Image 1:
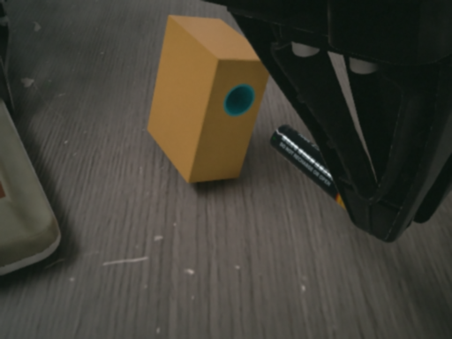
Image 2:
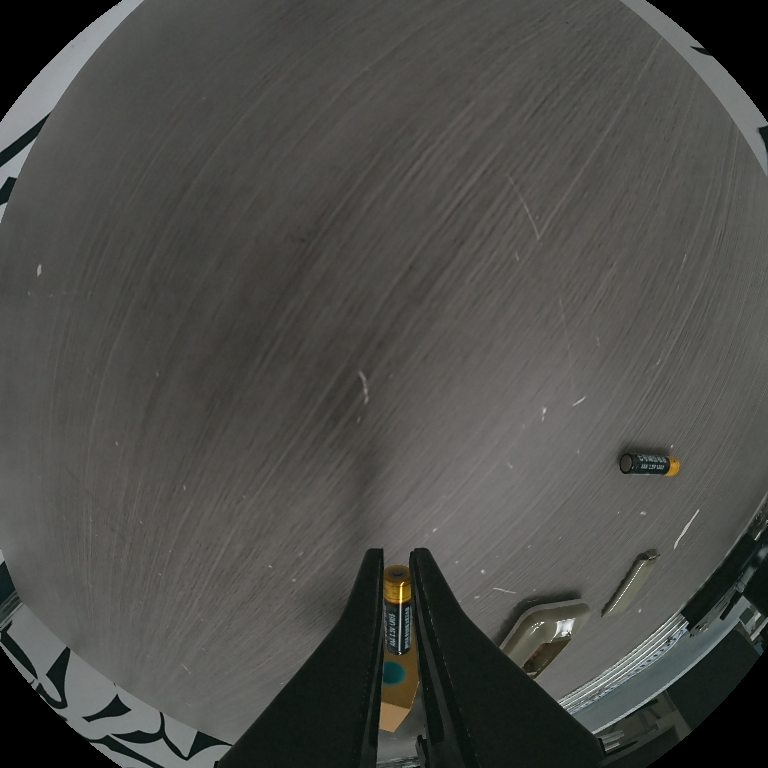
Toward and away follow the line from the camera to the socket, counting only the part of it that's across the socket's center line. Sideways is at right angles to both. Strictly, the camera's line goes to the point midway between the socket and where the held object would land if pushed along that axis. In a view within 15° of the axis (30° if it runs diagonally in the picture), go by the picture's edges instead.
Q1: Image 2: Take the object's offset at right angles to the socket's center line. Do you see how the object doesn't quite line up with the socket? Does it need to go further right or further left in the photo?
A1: It needs to go further right.
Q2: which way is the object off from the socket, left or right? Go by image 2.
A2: left
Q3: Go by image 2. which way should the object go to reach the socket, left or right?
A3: right
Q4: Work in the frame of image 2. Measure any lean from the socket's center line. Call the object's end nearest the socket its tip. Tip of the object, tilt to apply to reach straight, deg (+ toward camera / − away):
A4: -4°
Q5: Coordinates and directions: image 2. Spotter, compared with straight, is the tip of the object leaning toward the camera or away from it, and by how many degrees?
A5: Toward the camera, 4°
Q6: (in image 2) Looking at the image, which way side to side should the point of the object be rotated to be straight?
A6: Left
